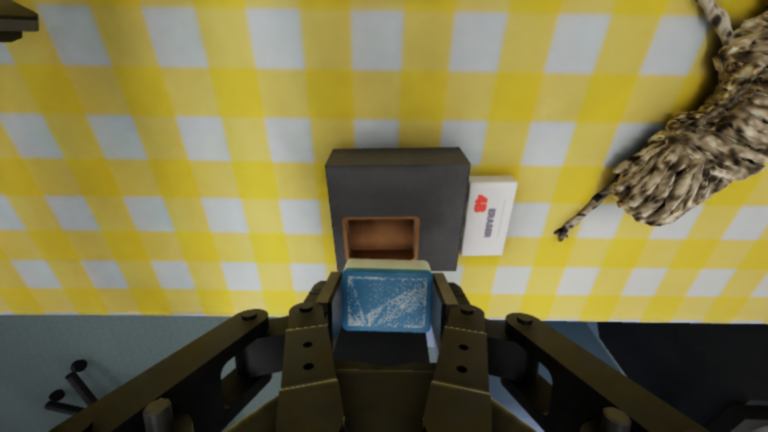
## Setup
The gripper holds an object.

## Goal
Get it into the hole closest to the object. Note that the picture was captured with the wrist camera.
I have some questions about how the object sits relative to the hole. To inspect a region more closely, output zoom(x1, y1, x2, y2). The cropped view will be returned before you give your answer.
zoom(290, 180, 470, 360)
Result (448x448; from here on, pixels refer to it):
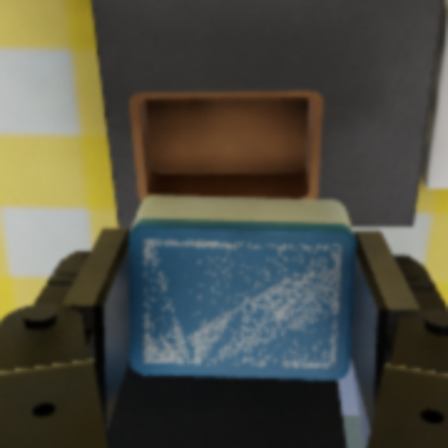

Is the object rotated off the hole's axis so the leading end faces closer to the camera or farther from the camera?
Farther

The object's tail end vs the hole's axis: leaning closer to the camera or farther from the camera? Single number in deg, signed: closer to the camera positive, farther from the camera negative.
19

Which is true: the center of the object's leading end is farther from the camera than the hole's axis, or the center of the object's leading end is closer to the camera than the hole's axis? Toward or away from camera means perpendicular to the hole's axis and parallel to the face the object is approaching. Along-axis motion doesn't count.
Farther

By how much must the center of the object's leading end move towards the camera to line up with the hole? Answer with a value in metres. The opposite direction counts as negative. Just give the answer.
0.0018

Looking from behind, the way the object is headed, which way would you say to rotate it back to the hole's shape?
Counterclockwise.

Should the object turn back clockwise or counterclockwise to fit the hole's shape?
counterclockwise

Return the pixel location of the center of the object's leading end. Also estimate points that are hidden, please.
[241, 262]

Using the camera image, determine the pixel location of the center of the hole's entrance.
[227, 150]

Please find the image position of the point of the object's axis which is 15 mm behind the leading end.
[241, 295]

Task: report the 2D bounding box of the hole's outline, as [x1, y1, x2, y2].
[138, 97, 313, 199]

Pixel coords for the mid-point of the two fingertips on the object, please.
[241, 284]

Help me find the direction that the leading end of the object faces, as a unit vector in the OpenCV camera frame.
[0.02, -0.20, 0.98]

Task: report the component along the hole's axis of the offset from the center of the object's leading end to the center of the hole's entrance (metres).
0.0390 m

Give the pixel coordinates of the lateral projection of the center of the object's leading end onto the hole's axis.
[224, 256]

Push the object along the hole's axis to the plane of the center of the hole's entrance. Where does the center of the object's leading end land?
[240, 156]
